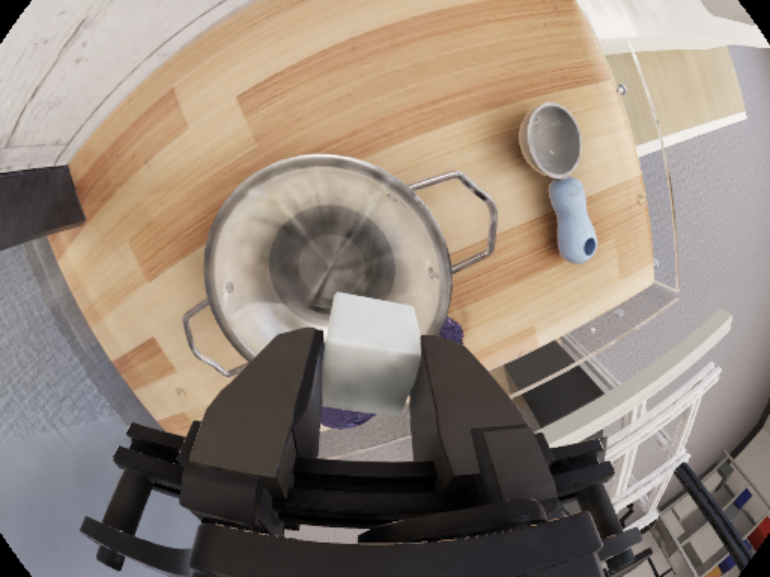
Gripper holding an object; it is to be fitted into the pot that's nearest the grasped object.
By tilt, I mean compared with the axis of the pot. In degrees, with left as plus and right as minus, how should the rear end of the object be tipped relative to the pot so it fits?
+3°
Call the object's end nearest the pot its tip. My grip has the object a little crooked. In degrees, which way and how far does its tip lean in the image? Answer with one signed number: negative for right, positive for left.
3°
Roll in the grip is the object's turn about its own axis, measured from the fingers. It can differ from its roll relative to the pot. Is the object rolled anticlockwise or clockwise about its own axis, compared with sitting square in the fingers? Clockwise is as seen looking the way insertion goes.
clockwise
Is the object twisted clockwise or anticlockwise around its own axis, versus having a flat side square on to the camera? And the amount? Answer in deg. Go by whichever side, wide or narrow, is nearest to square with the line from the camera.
11 deg clockwise
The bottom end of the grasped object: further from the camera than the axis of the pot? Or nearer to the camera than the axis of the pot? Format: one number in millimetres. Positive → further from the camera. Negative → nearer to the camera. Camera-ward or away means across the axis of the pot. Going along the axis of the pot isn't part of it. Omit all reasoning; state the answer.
1.5
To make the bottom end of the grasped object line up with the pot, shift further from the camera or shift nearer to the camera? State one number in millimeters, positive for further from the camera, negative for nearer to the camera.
-1.5
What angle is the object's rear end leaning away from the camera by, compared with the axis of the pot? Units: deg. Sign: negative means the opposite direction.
7
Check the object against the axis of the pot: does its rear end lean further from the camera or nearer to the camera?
further
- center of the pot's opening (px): (320, 289)
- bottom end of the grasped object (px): (367, 329)
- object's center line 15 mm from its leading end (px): (367, 361)
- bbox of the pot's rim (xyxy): [211, 164, 442, 386]
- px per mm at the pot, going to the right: 2.7
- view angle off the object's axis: 35 deg
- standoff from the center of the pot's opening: 19.9 mm
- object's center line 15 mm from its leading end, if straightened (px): (366, 355)
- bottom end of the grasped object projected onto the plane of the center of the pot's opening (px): (368, 305)
